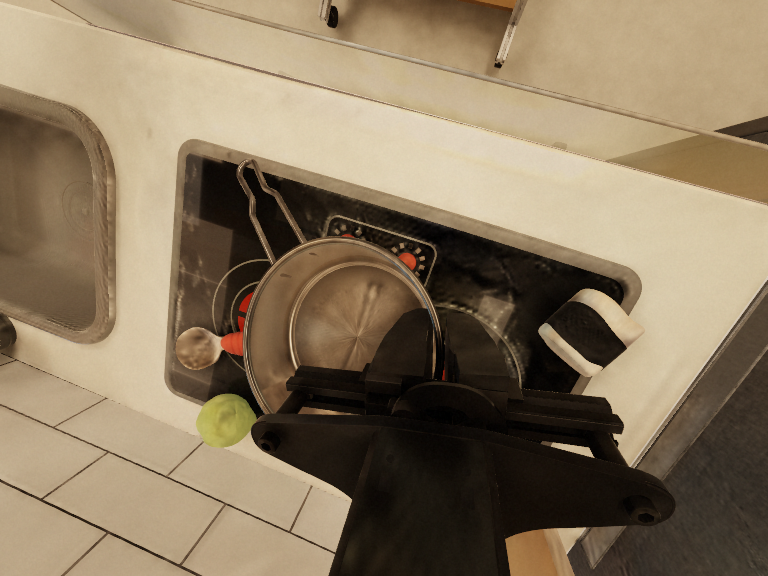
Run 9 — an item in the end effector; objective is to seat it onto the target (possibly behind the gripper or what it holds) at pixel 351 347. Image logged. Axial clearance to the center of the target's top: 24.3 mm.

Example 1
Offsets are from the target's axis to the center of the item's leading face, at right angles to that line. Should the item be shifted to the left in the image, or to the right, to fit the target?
It should be shifted to the left.
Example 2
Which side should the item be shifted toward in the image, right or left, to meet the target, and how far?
Left, 11.6 mm
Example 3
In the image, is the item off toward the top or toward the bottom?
Top
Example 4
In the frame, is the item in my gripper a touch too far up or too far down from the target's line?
up
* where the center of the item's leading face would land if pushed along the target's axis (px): (368, 321)
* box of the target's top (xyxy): [169, 146, 634, 522]
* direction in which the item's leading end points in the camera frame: [0.27, 0.02, 0.96]
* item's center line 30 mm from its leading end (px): (334, 346)
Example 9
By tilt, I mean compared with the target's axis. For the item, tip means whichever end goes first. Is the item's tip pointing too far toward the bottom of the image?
Yes
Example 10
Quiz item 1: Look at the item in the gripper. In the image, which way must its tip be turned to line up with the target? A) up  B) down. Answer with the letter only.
A
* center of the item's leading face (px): (358, 336)
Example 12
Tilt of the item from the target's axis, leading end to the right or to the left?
right
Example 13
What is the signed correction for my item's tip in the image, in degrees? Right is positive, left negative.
-5°
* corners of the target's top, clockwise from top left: (186, 146), (634, 282), (496, 522), (169, 388)
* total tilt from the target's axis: 16 deg
